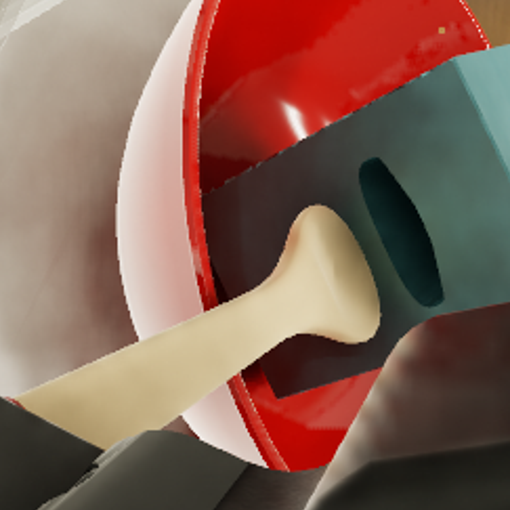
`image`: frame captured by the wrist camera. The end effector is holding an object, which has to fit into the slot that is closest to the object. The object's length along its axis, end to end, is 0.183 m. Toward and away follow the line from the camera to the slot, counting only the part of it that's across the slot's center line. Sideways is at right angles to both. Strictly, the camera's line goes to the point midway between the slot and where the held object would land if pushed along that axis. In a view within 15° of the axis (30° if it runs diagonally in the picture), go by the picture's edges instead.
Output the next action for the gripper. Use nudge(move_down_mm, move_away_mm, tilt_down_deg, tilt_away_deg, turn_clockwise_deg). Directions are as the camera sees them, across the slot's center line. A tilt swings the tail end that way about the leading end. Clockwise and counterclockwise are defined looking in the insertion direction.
nudge(-0.6, -12.7, 0, 14, 0)
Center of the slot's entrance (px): x=402, y=232
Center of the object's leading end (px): x=360, y=260
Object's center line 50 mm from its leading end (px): x=273, y=312
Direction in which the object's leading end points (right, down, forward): [0.42, -0.15, 0.90]
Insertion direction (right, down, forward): [0.59, -0.26, 0.76]

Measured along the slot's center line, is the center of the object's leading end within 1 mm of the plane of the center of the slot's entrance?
Yes
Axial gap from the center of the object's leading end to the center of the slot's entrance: 0.4 mm
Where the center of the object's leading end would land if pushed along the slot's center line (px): x=360, y=260
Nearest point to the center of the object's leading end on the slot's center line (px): x=401, y=233
